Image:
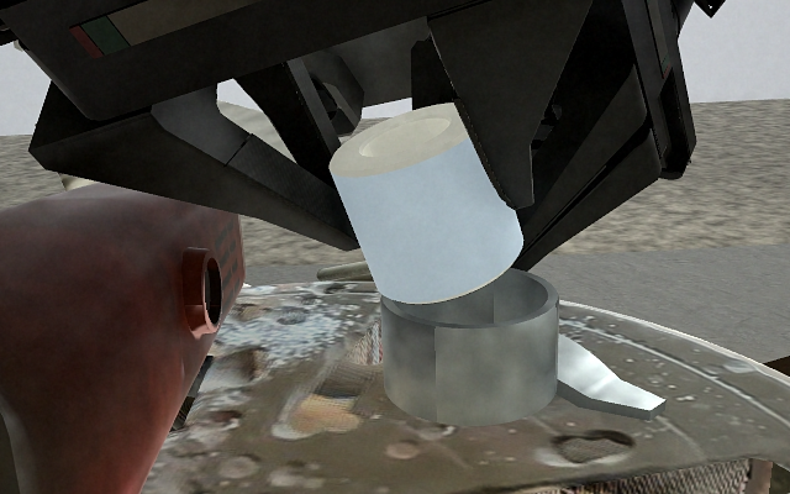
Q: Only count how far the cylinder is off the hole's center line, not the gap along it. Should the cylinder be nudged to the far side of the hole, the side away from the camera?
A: No
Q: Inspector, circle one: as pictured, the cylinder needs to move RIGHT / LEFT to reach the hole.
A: Right
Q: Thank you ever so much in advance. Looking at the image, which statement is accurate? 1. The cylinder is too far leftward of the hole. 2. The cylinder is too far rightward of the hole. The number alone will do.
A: 1
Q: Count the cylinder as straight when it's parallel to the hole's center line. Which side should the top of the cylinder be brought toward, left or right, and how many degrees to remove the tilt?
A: Right, 16°
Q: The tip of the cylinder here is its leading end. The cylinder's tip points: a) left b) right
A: b
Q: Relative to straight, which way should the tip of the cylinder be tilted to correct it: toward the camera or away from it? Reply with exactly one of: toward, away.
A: toward
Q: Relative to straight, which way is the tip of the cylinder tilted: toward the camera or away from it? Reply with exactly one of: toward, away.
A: away
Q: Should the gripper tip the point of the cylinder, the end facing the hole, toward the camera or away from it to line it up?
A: Toward the camera
